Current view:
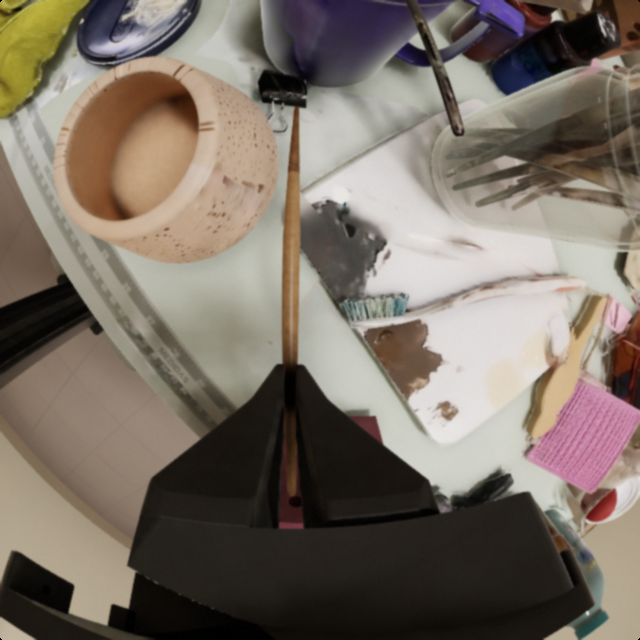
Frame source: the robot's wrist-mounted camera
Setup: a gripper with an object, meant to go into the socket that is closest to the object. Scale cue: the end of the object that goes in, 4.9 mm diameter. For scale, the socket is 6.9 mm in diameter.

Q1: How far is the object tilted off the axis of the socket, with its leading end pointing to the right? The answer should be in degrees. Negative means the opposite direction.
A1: -1
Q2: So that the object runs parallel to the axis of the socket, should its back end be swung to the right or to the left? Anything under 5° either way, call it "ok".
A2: ok
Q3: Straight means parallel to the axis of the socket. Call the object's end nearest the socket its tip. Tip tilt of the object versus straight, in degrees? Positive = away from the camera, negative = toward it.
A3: -10°
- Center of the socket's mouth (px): [296, 501]
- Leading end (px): [292, 494]
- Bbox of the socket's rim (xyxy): [288, 496, 303, 507]
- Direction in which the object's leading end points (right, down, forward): [-0.02, 0.99, 0.13]
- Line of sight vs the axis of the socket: 39°
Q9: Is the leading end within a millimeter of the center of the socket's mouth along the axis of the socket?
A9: No
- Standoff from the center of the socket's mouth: 5 mm
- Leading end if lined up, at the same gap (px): [295, 494]
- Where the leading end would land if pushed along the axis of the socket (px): [292, 501]
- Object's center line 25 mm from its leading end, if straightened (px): [290, 456]
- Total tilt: 10°
